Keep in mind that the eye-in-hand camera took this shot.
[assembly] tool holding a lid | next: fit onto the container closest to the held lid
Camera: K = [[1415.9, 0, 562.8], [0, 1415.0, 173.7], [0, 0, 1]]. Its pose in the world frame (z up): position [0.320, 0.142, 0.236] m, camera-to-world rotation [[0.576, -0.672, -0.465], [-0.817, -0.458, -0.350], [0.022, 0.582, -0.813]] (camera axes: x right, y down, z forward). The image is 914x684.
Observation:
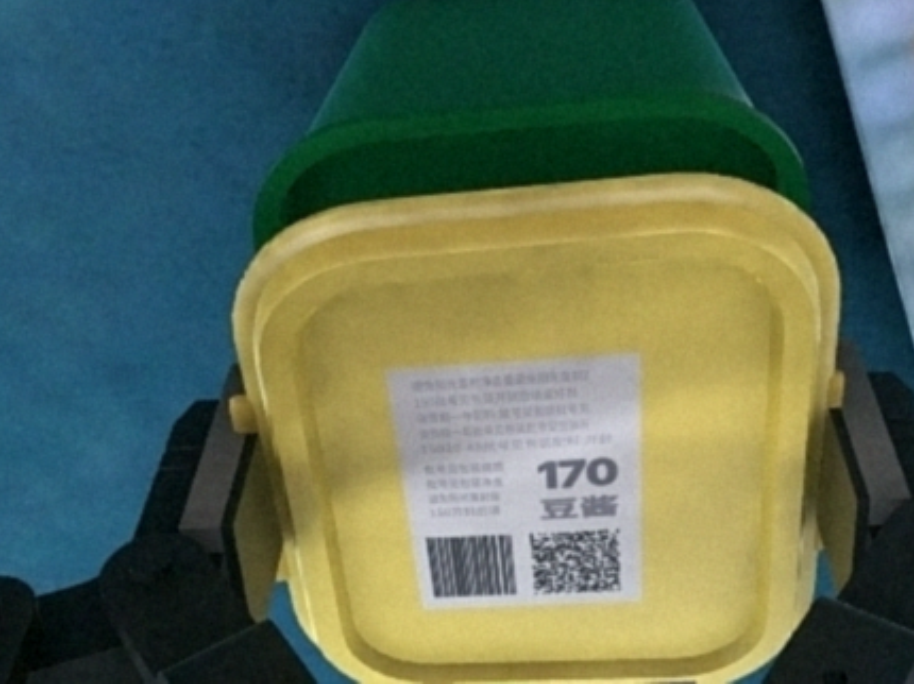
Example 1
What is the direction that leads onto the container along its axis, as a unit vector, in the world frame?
[0.00, 0.00, -1.00]
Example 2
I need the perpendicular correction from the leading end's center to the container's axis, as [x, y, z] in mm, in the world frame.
[3.5, 2.9, 0.0]
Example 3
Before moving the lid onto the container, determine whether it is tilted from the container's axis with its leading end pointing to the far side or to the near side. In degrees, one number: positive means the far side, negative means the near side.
-1
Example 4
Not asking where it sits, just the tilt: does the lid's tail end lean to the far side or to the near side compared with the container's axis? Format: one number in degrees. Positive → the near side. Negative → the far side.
-1
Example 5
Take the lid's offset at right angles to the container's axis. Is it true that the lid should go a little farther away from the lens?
No
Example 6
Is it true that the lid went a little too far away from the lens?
Yes
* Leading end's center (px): (542,462)
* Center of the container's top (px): (538,384)
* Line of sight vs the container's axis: 44°
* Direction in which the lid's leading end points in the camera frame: [-0.03, -0.59, 0.80]
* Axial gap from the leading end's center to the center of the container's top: 10.6 mm
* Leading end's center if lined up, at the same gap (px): (539,439)
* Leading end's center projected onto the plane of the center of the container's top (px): (541,407)
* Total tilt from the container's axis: 1°
